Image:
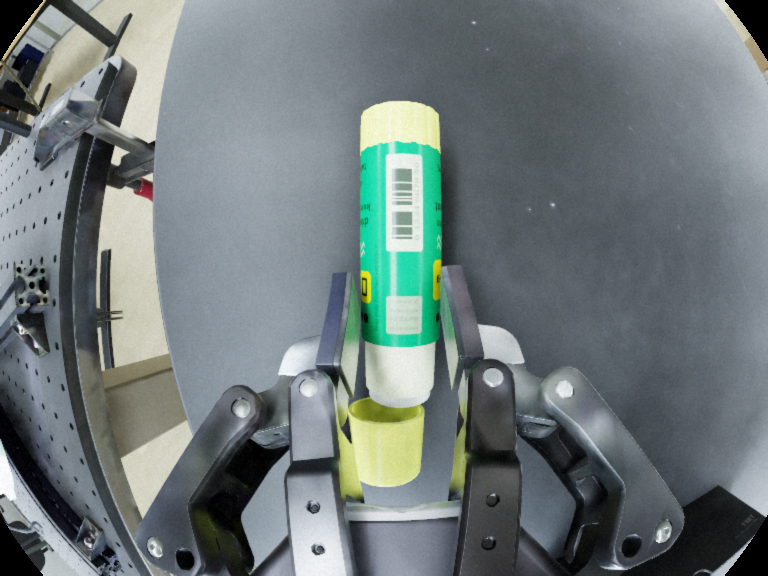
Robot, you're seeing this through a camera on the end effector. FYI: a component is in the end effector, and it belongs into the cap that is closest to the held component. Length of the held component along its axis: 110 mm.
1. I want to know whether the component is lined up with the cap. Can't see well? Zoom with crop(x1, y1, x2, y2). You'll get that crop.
crop(240, 130, 590, 480)
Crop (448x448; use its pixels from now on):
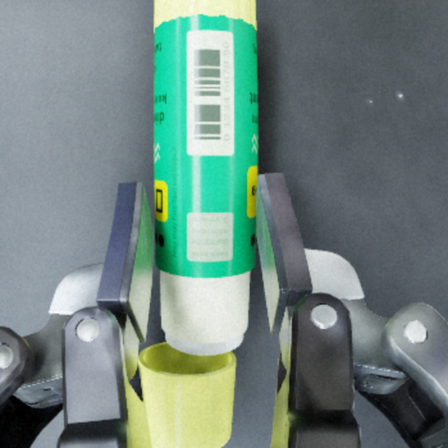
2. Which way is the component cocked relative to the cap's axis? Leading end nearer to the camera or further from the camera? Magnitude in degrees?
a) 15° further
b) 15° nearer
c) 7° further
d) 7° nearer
c
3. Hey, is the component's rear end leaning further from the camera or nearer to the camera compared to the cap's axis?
Nearer
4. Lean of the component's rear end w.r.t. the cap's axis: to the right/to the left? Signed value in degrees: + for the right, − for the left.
-1
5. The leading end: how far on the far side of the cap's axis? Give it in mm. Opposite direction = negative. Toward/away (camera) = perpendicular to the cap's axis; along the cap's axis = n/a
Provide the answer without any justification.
3
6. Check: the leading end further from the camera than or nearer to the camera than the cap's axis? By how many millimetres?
Further, 3 mm
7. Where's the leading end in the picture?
[204, 337]
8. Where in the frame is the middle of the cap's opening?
[187, 356]
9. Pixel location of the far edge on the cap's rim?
[188, 341]
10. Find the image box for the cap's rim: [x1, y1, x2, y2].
[142, 341, 230, 374]
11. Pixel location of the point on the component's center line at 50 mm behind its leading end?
[205, 179]
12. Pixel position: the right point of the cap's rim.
[231, 357]
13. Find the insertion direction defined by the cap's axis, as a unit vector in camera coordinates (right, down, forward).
[-0.01, 1.00, 0.00]
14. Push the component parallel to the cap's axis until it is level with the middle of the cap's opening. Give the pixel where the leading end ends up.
[203, 353]
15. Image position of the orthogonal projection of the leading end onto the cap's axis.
[187, 340]
